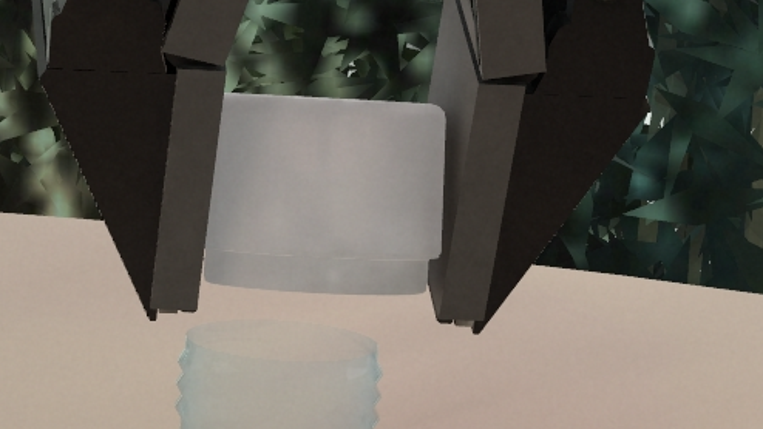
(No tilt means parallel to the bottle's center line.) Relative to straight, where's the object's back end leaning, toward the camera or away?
It's leaning away from the camera.

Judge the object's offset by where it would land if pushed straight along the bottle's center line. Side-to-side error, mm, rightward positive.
3.9 mm

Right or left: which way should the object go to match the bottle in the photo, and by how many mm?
Left, 3.9 mm
